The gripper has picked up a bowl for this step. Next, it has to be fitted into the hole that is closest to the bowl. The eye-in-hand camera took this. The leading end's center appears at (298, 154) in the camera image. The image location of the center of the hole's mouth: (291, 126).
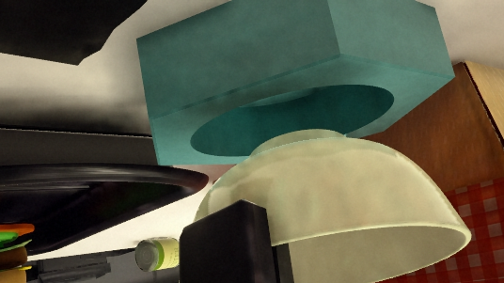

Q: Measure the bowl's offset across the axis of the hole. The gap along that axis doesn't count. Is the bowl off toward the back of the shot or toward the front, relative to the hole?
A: Toward the front

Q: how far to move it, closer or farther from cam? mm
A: farther, 23 mm

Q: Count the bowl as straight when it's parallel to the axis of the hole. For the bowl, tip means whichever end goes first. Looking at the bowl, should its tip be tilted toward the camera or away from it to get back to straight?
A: toward

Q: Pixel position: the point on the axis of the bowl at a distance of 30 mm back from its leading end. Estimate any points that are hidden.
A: (317, 245)

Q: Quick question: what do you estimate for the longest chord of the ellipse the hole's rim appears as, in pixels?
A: 208 px

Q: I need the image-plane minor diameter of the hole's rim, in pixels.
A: 57 px

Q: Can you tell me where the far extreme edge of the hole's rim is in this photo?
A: (296, 148)

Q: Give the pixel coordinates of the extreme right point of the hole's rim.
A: (393, 103)

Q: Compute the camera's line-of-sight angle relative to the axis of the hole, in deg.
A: 75 deg

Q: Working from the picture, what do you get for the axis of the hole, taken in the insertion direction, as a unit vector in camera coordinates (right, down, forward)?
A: [-0.19, -0.96, 0.20]

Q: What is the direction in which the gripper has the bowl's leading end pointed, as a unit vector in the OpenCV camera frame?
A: [-0.15, -0.90, 0.40]

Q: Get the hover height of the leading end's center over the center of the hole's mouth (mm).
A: 16 mm

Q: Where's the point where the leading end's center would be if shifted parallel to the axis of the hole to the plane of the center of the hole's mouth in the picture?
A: (288, 108)

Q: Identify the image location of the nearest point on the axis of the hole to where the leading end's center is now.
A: (300, 167)
